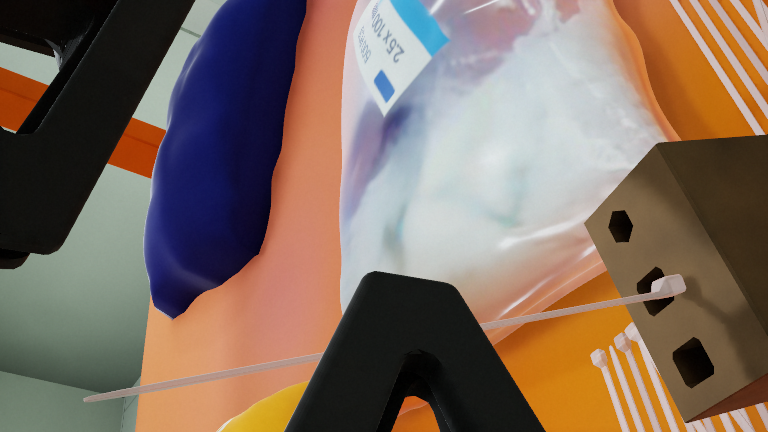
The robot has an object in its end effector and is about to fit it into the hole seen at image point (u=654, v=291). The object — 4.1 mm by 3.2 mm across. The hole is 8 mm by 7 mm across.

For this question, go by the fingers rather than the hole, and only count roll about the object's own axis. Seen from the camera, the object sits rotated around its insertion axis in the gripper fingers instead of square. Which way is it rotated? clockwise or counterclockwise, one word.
clockwise
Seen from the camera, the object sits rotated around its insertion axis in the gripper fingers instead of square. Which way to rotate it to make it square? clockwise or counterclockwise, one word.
counterclockwise
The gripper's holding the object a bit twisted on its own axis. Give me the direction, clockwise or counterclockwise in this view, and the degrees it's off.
Clockwise, 17.0°
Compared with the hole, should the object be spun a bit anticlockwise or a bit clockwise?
anticlockwise
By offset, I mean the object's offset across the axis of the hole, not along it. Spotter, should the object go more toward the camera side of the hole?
No
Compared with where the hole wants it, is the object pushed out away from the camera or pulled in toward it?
Pulled in
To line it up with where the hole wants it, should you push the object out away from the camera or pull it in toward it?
Push out
